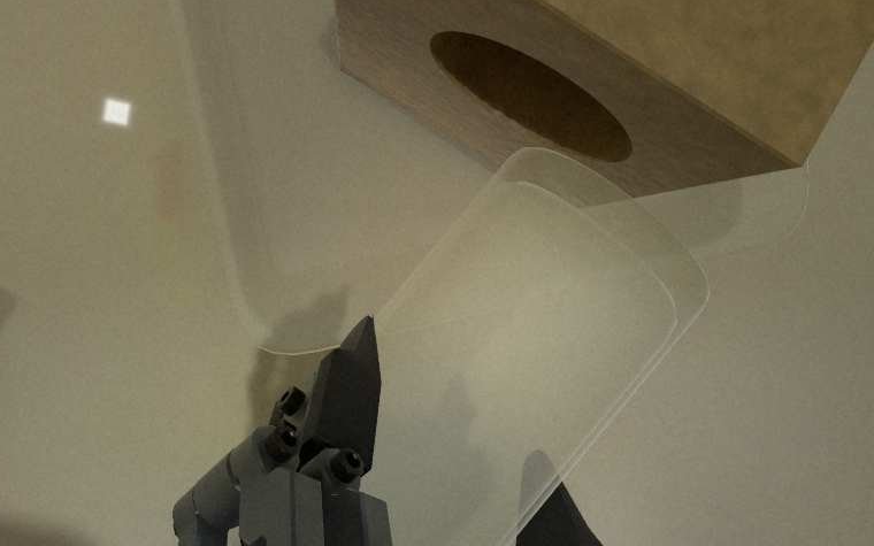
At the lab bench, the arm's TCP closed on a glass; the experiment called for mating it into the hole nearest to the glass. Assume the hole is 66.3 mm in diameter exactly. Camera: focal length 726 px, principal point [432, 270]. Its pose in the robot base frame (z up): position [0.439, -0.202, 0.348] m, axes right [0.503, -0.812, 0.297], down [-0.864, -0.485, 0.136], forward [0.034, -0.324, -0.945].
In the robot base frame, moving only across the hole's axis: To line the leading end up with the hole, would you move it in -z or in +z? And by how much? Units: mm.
-z, 32 mm
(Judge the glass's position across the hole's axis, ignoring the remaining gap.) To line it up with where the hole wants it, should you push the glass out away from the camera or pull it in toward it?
Push out
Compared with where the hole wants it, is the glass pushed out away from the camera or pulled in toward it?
Pulled in
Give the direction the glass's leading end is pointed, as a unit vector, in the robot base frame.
[0.99, -0.16, 0.06]
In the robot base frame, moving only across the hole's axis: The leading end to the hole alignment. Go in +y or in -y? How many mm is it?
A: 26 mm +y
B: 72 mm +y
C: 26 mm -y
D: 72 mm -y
A
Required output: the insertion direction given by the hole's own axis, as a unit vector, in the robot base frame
[1.00, 0.00, 0.00]
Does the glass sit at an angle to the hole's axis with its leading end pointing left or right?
Right
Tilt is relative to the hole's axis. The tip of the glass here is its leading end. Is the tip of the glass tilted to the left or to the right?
The tip is tilted to the right.
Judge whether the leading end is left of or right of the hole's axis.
Right
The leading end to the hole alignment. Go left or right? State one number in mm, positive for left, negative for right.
+36
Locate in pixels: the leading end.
[613, 219]
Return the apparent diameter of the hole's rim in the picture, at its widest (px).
231 px
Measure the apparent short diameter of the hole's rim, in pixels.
70 px
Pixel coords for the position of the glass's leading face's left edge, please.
[524, 148]
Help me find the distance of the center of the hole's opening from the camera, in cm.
21.8 cm
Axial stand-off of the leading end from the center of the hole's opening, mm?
22 mm
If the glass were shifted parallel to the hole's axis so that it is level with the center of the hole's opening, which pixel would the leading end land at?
[655, 146]
